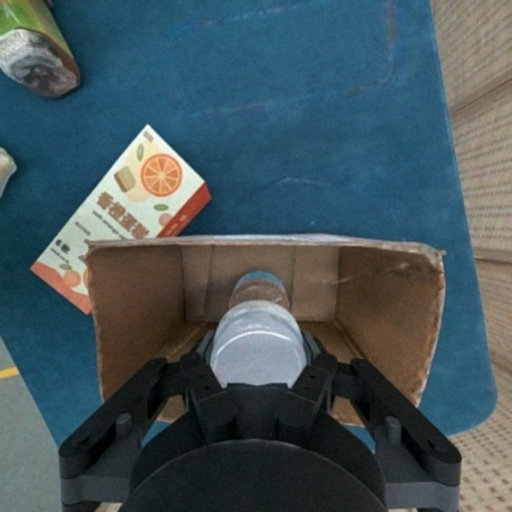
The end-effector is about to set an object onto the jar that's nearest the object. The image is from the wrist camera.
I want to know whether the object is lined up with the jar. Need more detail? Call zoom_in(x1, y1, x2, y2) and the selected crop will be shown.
zoom_in(180, 220, 340, 380)
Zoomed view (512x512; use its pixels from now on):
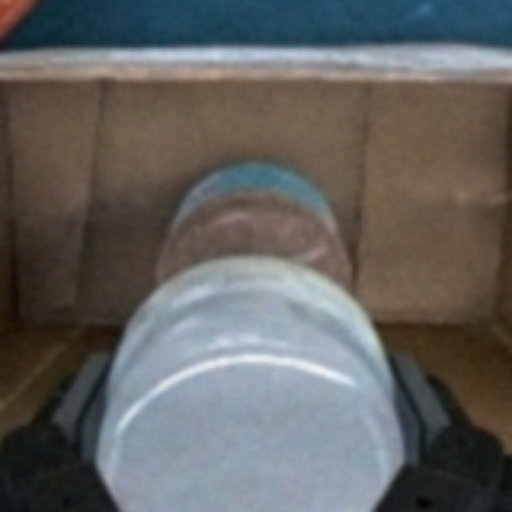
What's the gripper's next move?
Move the object 0.6 mm to the right and 2.6 mm toward the viewer. Then push it straight on.
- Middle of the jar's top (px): [253, 304]
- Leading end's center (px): [250, 382]
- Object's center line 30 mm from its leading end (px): [250, 461]
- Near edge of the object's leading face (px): [252, 254]
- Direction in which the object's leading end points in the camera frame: [0.01, -0.16, 0.99]
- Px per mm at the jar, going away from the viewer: 2.9
